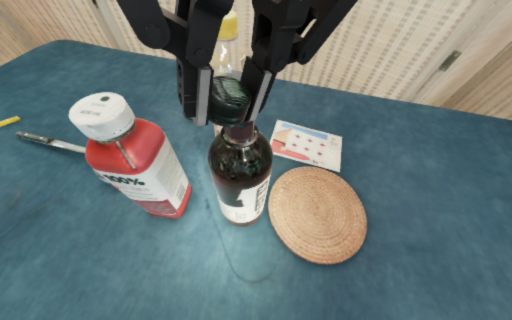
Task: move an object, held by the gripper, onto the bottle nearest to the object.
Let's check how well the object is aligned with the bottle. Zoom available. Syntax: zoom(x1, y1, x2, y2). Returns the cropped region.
zoom(150, 50, 260, 160)
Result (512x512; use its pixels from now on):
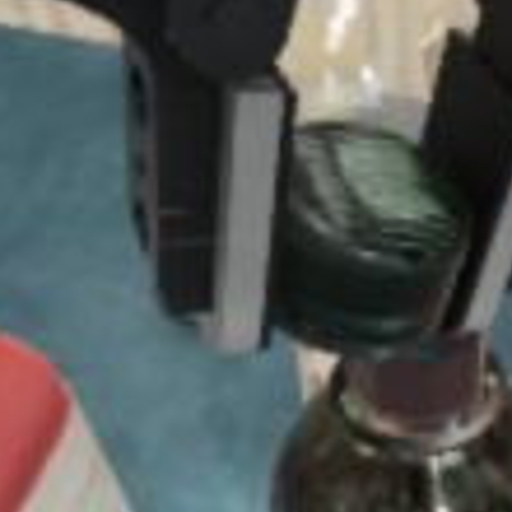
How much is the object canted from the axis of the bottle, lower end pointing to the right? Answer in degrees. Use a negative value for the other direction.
-16
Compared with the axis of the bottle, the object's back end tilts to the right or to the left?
Right
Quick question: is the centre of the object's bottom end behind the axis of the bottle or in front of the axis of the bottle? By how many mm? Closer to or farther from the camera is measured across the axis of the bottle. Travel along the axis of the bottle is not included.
In front, 6.0 mm
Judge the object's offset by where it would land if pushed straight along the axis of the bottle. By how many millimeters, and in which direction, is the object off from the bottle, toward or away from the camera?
6.0 mm toward the camera
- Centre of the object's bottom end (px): (345, 288)
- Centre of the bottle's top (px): (415, 313)
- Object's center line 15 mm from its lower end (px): (366, 203)
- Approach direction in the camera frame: [-0.05, 0.56, 0.83]
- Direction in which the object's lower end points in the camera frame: [-0.32, 0.56, 0.76]
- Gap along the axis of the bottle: 11.2 mm
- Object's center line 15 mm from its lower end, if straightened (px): (334, 200)
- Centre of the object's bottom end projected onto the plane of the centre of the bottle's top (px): (351, 343)
